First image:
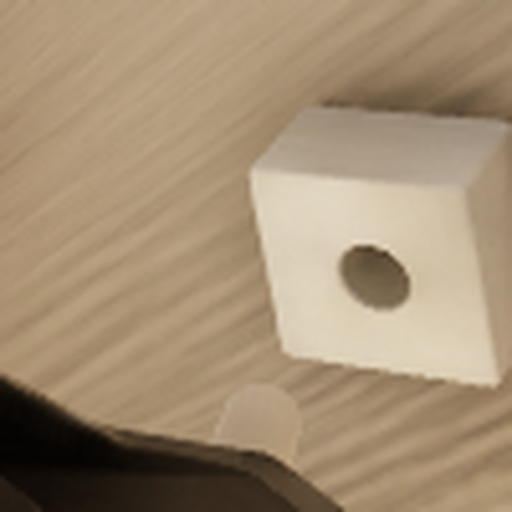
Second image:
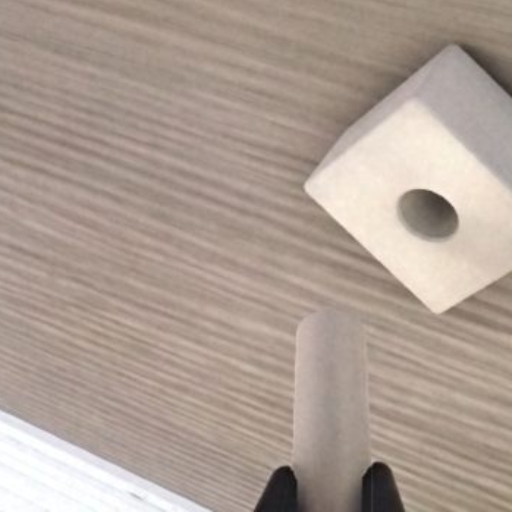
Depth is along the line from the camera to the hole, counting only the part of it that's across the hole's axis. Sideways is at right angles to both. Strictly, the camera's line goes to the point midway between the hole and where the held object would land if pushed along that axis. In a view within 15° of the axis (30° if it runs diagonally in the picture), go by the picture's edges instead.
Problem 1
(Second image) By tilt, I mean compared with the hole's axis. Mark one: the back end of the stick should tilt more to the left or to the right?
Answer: left

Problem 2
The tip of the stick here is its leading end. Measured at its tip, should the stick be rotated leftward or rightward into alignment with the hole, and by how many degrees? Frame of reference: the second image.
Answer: Rightward, 24°

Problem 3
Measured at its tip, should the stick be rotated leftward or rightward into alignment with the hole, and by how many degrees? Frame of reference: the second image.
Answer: Rightward, 24°

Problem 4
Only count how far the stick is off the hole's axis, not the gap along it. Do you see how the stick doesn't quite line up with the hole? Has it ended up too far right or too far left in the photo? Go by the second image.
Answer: It's ended up too far left.

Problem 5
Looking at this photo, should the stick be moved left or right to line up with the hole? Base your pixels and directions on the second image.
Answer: It should be moved right.

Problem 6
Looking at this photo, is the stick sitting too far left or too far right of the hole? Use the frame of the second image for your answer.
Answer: It's sitting too far left.

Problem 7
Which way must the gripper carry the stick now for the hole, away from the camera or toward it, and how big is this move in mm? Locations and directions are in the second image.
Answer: Toward the camera, 1.1 mm.
